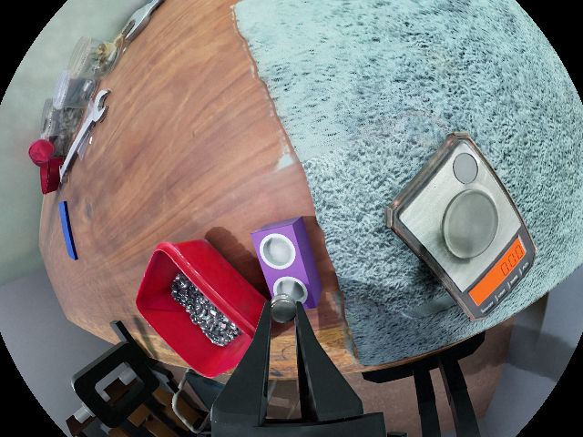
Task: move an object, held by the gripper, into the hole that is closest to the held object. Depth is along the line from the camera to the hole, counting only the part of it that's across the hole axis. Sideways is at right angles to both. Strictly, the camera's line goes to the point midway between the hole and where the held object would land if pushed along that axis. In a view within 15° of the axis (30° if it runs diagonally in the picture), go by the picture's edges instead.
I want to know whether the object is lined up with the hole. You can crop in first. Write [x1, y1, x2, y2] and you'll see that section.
[230, 240, 330, 340]
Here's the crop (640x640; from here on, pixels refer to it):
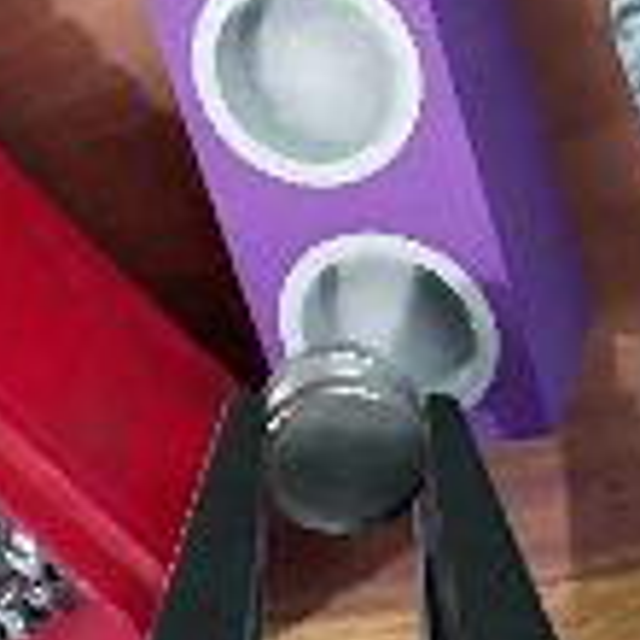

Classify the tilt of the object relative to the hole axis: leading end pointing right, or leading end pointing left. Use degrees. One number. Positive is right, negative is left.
-15

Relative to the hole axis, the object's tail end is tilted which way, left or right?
right

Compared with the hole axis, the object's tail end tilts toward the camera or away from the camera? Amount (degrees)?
toward, 14°

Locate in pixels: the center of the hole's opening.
[386, 334]

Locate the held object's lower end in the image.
[341, 411]

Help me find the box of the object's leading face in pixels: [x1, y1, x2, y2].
[260, 340, 422, 479]

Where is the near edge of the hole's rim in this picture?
[424, 267]

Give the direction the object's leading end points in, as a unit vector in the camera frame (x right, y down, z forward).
[-0.06, -0.11, 0.99]

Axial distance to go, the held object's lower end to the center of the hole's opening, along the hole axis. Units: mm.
15.4 mm

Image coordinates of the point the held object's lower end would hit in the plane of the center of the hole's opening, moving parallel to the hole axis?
[383, 337]

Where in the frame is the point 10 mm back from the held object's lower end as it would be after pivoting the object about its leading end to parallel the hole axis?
[309, 466]

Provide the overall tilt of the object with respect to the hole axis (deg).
20°
